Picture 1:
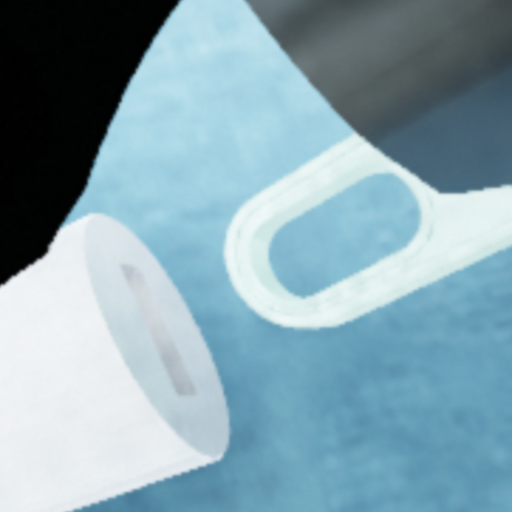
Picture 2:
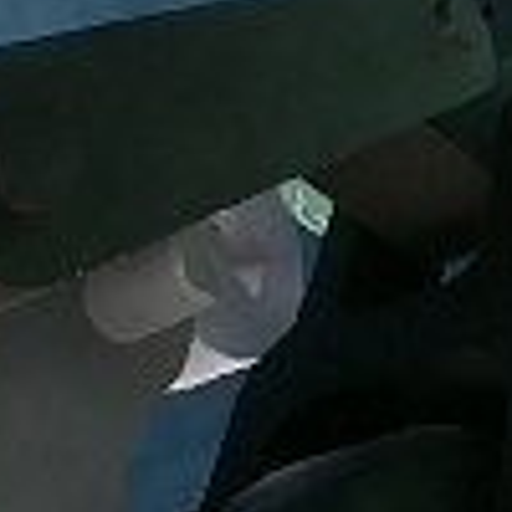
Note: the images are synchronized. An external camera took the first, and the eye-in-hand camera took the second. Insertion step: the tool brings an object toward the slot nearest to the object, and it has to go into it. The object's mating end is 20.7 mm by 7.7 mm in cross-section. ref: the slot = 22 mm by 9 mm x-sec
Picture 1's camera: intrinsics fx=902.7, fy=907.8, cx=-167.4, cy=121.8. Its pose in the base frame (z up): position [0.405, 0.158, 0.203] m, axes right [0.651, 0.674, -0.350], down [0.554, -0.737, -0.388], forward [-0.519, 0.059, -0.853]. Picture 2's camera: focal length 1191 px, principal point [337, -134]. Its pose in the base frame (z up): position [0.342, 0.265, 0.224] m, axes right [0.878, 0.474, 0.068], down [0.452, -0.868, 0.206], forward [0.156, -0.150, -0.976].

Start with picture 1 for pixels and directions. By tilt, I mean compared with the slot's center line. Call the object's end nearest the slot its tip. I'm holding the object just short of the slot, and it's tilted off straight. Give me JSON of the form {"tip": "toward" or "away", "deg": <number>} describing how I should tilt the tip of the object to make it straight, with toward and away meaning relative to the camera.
{"tip": "toward", "deg": 9}

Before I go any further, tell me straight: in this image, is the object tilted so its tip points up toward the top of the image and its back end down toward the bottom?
No

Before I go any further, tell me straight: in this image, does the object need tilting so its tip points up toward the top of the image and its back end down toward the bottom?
Yes

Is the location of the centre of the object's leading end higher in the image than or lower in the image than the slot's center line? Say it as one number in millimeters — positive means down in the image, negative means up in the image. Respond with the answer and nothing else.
-0.4
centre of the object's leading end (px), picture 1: [243, 288]
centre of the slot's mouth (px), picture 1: [157, 328]
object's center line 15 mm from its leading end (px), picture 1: [333, 239]
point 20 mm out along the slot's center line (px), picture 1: [277, 276]
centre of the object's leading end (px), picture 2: [297, 195]
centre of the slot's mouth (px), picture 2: [224, 227]
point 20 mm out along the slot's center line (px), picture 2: [324, 185]
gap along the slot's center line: 14.9 mm
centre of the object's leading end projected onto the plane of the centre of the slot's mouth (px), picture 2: [223, 226]
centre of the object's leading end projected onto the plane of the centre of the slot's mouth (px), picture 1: [156, 326]
